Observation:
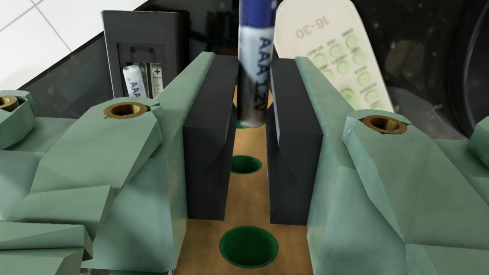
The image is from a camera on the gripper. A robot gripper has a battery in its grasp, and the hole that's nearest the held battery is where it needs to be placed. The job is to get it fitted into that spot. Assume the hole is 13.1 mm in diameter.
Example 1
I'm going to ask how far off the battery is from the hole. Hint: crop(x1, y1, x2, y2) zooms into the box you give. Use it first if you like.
crop(140, 0, 350, 210)
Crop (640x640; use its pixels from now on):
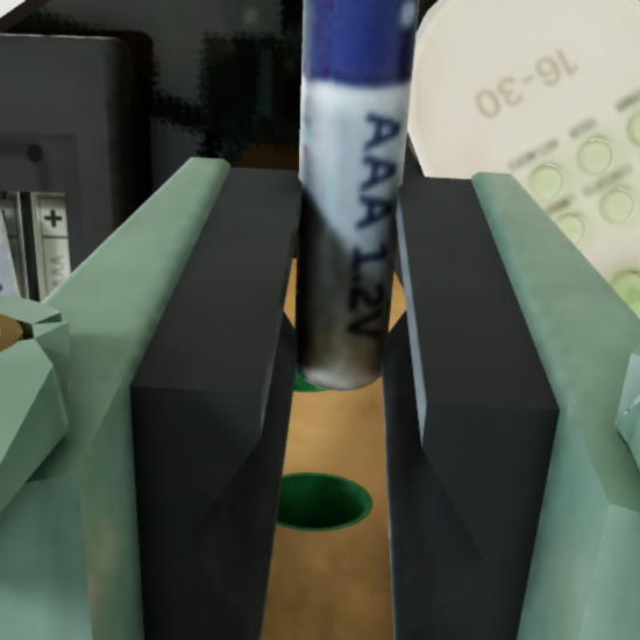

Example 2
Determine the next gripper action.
Swing the battery's tail end 12.0° away from the viewer, pivoting on its leading end. Move the battery 2 mm to the left. Then guide it straight in.
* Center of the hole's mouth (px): (312, 500)
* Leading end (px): (339, 370)
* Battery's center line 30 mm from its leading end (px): (355, 104)
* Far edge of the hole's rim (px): (313, 475)
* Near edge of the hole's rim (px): (310, 527)
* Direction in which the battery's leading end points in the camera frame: [-0.04, 0.81, 0.59]
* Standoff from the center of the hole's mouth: 17 mm
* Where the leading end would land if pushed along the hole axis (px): (332, 499)
